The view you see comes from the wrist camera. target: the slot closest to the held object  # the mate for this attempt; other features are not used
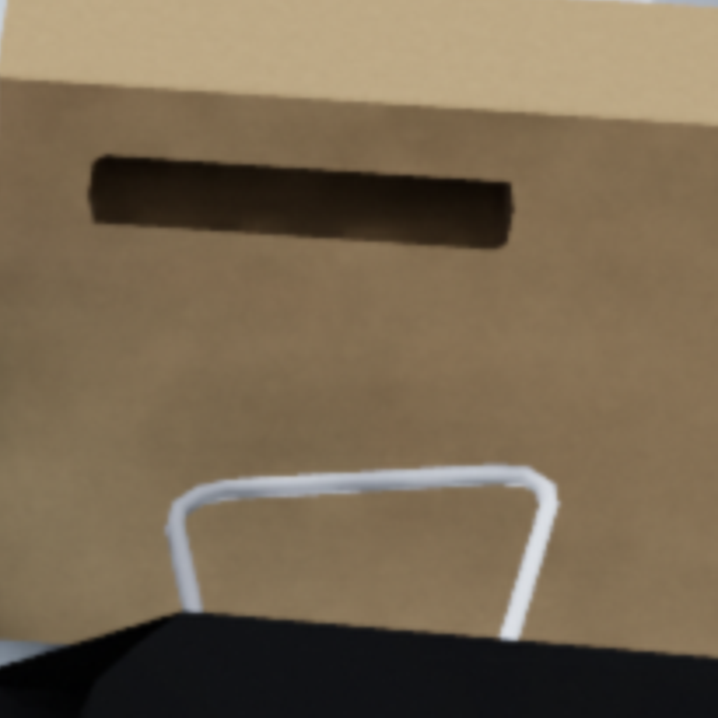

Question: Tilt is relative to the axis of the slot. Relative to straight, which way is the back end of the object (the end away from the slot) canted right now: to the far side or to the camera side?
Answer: Camera side
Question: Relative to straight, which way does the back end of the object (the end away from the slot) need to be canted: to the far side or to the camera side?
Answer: Far side
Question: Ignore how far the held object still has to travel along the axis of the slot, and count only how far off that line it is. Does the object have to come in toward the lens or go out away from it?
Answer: in
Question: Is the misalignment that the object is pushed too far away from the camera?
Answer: Yes
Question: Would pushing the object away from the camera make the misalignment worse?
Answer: Yes
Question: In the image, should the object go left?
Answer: Yes
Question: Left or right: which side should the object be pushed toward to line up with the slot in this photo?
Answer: left
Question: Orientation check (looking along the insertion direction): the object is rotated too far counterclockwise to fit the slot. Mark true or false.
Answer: True
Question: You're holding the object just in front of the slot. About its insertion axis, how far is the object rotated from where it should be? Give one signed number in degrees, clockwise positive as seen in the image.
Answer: -9.4°
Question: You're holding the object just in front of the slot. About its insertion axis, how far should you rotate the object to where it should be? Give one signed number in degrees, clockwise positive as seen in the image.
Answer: +9.4°
